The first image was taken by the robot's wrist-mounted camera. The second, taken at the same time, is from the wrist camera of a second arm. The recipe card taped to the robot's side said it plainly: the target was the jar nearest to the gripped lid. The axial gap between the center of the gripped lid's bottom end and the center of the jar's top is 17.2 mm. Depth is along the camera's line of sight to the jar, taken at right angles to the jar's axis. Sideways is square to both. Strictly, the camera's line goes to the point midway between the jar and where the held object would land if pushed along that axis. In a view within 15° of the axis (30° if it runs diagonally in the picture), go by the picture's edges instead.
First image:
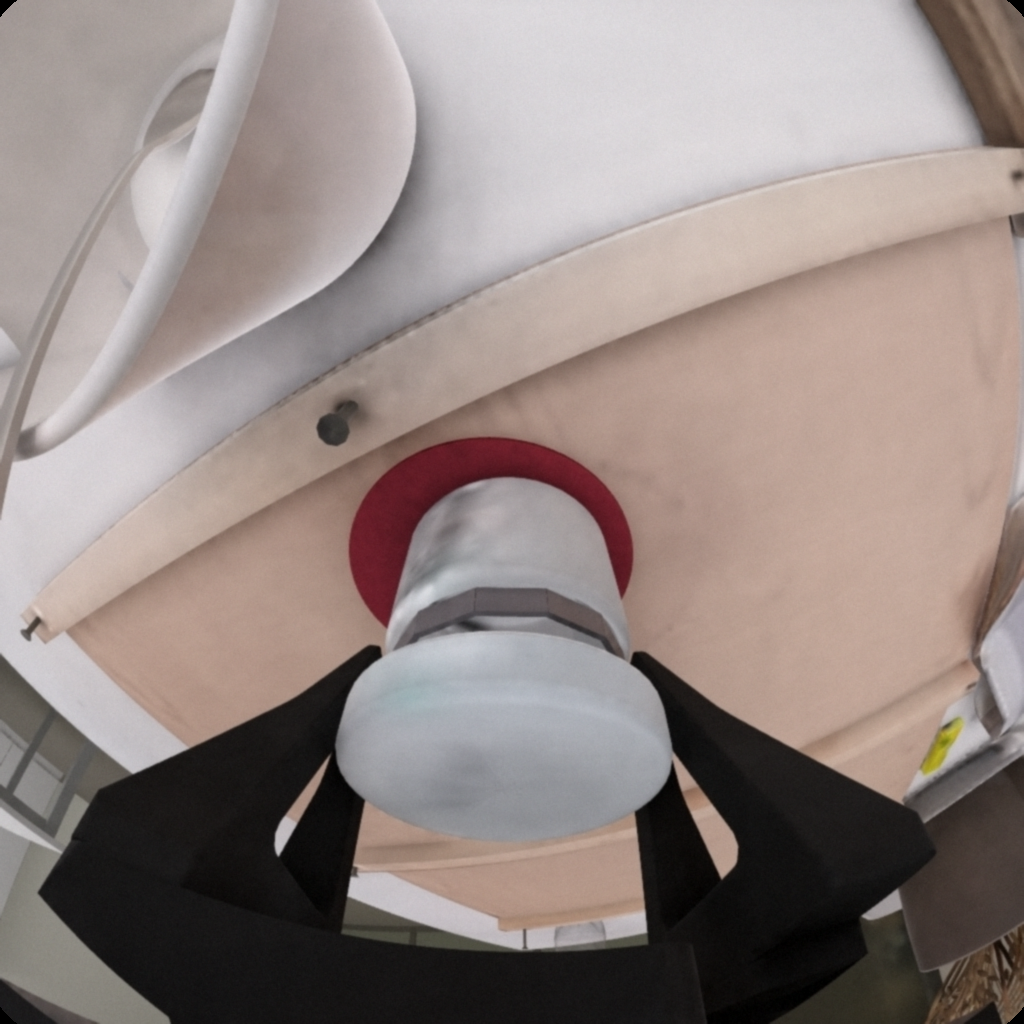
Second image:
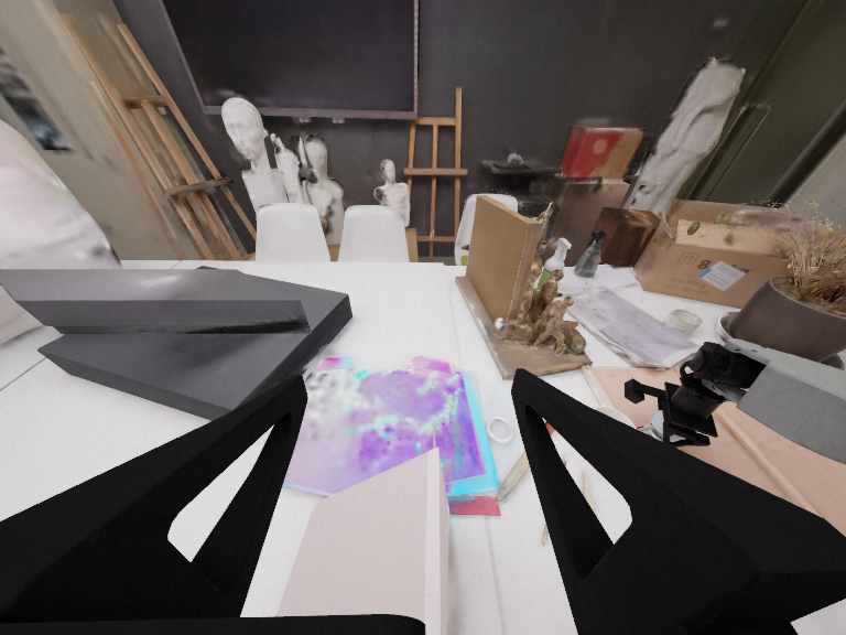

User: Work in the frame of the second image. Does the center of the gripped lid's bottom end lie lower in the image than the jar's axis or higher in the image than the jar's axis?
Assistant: Higher
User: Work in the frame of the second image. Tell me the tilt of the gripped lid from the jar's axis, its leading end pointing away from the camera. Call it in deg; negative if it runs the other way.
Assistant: 1
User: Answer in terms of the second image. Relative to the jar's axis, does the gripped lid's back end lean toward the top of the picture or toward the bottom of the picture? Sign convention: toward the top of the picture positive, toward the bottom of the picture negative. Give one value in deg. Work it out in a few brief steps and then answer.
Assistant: Leading end at (667, 425)
10 mm back along its center line: (670, 423)
If it were straight, that would be at (670, 423)
The difference has a component of 0.1 px toward the bottom of the picture
At about 0.65 px/mm, that's 0.1 / 0.65 = 0.2 mm
Its back end leans asin(0.2 / 10) = 1° that way, so its leading end points toward the top of the picture
Answer: -1
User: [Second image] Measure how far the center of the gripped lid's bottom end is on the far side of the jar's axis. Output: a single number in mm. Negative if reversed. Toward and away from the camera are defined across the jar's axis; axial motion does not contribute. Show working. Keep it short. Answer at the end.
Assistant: The second image: leading end at (667, 425), jar at (666, 430)
The first image: leading end at (504, 739), jar at (508, 695)
Let g be the gap along the axis, d the offset away from the second image's camera, and s the offset downward in the second image
s ≈ -6.0 mm
In the second image it looks 9.1 mm out along the axis: 0.74 g + 0.67 d = 9.1
In the first image it looks -0.8 mm across the axis (right is positive): 0.8 d - 0.6 s = -0.8
Solving: g = 17.3 mm, d = -5.5 mm
Answer: -5.5
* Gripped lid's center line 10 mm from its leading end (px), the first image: (503, 785)
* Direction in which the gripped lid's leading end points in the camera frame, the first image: [0.01, -0.52, 0.85]
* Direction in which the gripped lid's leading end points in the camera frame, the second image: [-0.01, 0.75, 0.66]
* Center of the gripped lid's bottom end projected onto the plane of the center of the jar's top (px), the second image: (662, 429)
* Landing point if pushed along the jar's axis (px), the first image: (504, 672)
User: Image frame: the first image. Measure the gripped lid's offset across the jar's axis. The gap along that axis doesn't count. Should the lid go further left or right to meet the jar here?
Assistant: right
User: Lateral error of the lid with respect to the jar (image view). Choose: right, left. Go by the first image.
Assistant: Left
